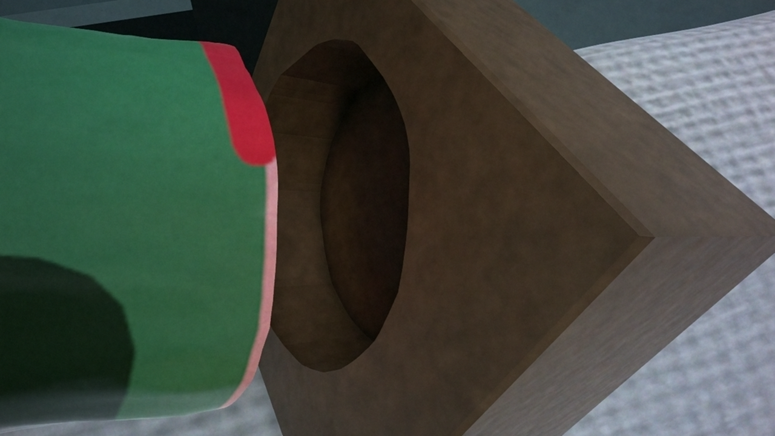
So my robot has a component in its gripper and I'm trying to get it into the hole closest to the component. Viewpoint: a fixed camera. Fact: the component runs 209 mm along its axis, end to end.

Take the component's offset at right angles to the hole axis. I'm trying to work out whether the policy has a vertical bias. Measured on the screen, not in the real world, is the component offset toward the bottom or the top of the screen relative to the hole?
Bottom
